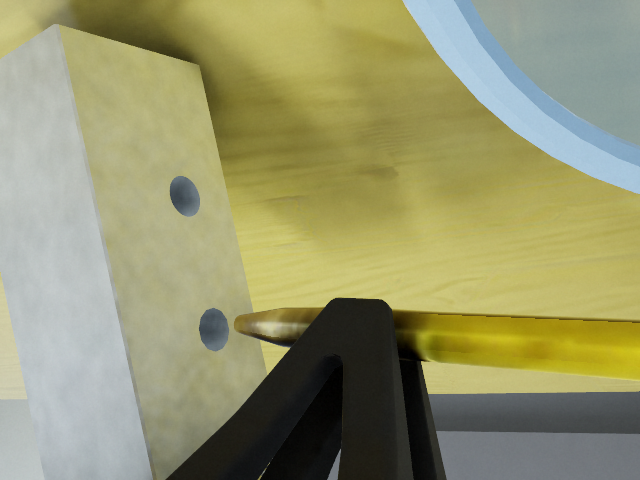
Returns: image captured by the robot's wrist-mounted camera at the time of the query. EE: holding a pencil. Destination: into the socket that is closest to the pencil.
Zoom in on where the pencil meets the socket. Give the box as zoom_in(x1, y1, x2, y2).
zoom_in(140, 190, 350, 400)
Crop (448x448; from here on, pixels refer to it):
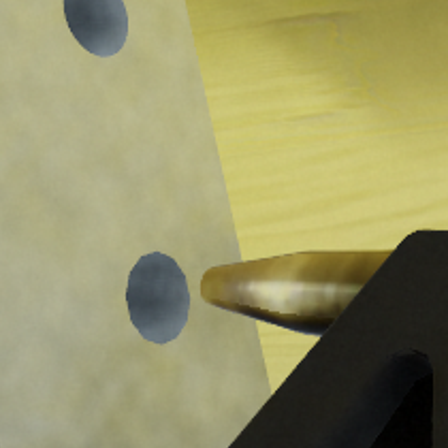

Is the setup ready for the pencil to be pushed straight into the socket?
No. Swing the pencil's back end 9.2° toward the top of the picture and 4.9° further from the camera, pivoting on its leading end. Move the pencil 3.9 mm further from the camera. Then push it straight in.

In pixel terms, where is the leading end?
[213, 286]

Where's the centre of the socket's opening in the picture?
[159, 297]

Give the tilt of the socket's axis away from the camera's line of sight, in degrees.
48.5°

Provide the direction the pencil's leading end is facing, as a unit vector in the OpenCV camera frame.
[-0.82, 0.04, 0.57]

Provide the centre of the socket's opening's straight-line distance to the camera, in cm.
15.9 cm

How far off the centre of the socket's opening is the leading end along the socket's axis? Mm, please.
12.7 mm

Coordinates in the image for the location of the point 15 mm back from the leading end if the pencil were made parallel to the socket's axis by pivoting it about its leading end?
[310, 270]

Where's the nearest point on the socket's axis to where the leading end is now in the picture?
[232, 286]

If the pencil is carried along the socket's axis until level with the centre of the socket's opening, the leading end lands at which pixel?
[139, 297]
